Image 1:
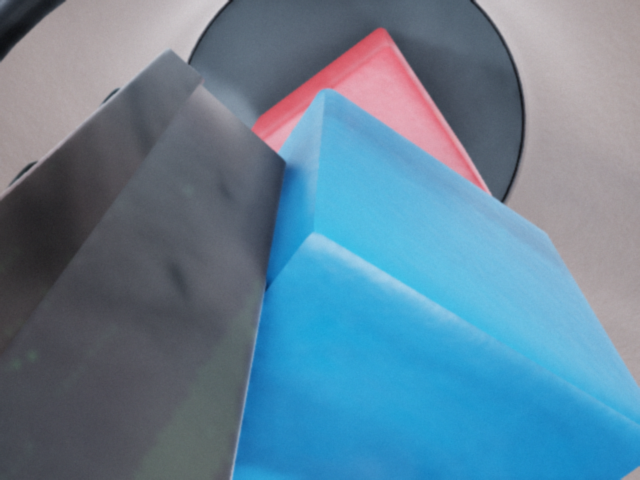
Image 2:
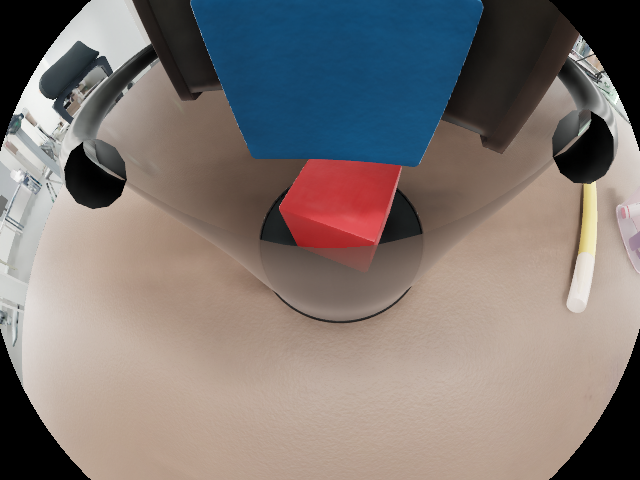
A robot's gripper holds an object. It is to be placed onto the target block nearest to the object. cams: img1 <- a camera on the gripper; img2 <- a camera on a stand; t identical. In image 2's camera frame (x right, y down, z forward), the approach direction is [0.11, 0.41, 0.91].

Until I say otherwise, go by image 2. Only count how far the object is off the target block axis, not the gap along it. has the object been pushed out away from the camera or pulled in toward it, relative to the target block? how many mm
pulled in toward the camera, 0.6 mm

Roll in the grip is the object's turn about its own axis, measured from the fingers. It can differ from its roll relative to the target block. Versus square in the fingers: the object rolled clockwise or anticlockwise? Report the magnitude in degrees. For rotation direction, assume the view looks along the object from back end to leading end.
11° anticlockwise

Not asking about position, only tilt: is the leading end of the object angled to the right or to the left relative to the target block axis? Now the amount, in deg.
4° left

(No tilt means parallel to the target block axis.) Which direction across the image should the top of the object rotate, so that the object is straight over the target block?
Left

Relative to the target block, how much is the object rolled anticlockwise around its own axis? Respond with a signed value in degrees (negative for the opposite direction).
20

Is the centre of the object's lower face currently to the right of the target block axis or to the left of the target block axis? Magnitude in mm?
0.4 mm left

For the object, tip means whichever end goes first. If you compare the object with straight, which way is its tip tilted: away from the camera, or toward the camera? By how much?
Away from the camera, 4 degrees

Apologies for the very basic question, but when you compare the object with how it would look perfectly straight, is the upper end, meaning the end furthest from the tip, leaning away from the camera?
No

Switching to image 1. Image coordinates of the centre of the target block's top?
(363, 185)

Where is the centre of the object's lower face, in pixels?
(360, 261)

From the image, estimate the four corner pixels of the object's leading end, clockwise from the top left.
(324, 79), (550, 232), (386, 397), (183, 288)

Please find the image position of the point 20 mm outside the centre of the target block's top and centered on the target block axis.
(364, 228)

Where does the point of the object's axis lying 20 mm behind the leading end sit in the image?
(365, 361)

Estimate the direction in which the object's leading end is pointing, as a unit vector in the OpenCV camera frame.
[0.03, -0.49, 0.87]

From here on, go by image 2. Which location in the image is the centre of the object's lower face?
(337, 110)

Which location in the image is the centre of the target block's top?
(343, 183)

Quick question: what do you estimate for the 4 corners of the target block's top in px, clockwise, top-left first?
(319, 141), (403, 163), (375, 243), (276, 208)

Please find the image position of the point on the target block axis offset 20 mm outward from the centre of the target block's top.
(341, 139)

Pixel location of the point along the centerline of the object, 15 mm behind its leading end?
(338, 56)

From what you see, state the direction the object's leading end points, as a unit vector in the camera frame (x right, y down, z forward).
[0.04, 0.34, 0.94]

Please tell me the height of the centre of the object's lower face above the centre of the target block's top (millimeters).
30.6

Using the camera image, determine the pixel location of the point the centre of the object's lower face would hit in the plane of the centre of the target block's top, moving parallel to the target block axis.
(342, 184)

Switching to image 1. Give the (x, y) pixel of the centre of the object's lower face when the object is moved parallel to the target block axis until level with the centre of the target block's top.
(359, 186)

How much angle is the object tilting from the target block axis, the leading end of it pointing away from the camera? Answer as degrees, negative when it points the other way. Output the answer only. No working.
-6

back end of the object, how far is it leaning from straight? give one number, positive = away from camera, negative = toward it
+6°
